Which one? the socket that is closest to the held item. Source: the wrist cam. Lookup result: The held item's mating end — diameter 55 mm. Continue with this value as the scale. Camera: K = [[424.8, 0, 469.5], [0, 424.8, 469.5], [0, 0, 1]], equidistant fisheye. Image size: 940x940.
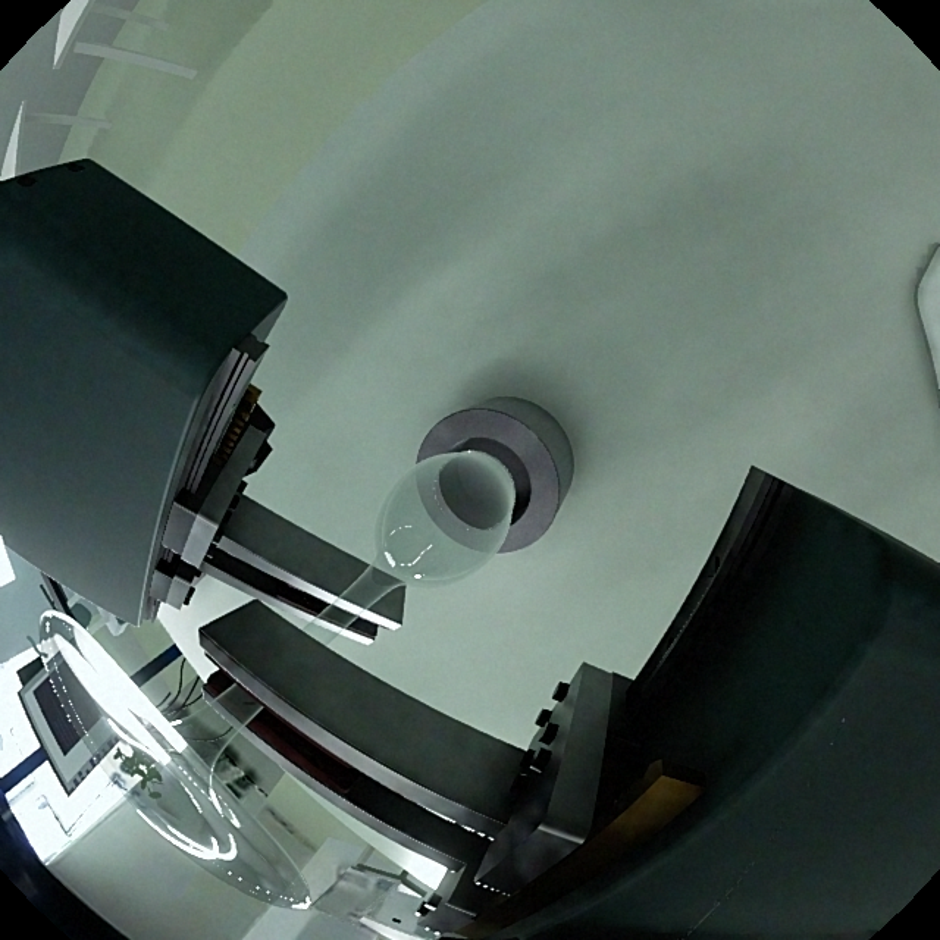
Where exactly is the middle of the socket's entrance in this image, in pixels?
(483, 485)

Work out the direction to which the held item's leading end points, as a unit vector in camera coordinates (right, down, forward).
[0.27, -0.18, 0.95]

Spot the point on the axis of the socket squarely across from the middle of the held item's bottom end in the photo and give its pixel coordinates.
(478, 490)

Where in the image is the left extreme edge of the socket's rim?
(438, 479)

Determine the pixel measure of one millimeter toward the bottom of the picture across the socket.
1.6

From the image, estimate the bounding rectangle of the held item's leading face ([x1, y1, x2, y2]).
[433, 450, 515, 532]

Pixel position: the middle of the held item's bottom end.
(473, 492)

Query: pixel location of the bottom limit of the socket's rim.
(482, 529)

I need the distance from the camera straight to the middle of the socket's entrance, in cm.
25.2 cm

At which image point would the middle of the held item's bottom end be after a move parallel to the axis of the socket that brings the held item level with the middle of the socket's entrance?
(478, 487)

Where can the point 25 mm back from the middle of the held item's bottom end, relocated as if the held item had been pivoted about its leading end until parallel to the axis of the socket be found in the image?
(456, 508)

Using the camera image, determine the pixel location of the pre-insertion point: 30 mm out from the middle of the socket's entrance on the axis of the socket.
(463, 504)

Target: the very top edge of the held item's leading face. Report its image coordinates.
(475, 450)

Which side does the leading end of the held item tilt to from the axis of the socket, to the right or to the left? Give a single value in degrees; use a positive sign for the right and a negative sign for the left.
-7

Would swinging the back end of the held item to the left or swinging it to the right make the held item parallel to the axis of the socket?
left

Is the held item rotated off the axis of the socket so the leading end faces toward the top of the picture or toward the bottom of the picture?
down

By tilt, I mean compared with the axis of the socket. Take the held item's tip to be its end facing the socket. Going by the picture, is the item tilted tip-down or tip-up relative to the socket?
tip-down

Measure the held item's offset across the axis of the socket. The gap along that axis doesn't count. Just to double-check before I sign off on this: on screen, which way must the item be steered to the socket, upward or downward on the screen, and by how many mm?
Upward, 1.9 mm

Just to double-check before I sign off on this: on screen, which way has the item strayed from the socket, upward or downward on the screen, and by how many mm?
Downward, 1.9 mm

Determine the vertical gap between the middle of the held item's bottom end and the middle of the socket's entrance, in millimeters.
8.0
